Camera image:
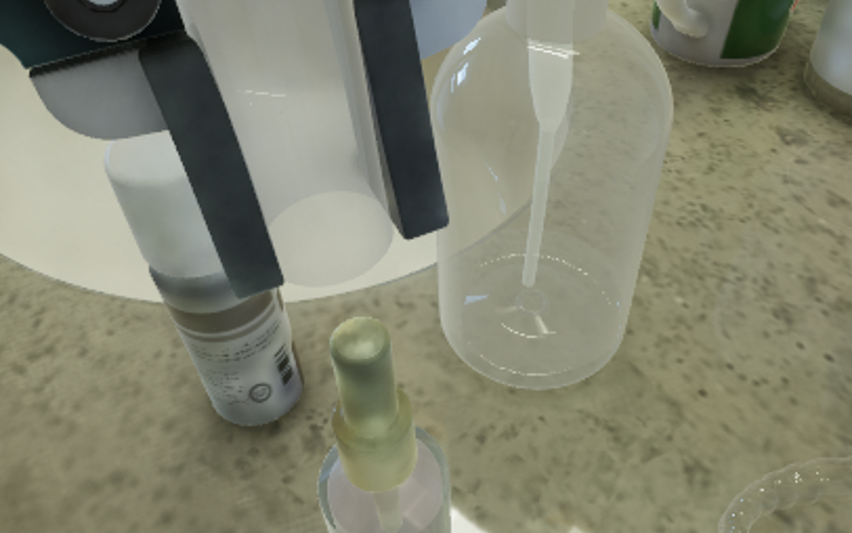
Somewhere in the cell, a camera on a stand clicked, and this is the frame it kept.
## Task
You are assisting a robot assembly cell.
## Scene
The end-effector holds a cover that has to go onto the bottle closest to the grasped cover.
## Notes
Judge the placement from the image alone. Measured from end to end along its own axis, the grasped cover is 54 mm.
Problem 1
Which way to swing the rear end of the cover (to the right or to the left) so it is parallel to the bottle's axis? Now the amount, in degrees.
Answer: Right, 2°
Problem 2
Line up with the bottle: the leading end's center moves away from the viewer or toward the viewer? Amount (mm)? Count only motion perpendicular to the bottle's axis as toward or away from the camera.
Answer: Away, 3 mm
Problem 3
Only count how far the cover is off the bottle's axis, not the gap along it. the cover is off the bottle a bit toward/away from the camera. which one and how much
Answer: toward, 3 mm
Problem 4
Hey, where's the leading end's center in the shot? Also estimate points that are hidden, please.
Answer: (328, 236)
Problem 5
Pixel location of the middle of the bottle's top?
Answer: (359, 339)
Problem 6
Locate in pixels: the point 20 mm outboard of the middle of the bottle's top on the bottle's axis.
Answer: (346, 270)
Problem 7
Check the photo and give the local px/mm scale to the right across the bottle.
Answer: 5.2
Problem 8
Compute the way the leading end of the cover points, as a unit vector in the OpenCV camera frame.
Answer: [0.08, 0.69, 0.72]
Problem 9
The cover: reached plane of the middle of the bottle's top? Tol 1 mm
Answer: No
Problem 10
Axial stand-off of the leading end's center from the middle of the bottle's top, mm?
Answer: 32 mm
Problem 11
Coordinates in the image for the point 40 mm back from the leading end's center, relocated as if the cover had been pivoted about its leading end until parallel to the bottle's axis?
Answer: (281, 5)
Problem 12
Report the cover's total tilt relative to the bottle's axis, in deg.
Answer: 2°
